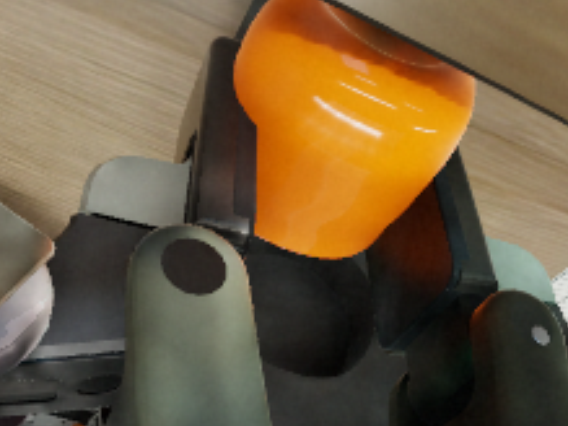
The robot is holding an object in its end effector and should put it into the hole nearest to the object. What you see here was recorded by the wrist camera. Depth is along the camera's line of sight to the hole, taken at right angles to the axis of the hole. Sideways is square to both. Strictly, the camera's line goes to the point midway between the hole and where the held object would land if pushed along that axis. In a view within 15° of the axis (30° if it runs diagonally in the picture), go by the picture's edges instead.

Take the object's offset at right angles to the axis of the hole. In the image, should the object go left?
No
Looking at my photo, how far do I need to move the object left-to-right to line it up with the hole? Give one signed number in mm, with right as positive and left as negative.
+13.3 mm
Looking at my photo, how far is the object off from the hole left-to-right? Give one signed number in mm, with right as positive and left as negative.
-13.3 mm
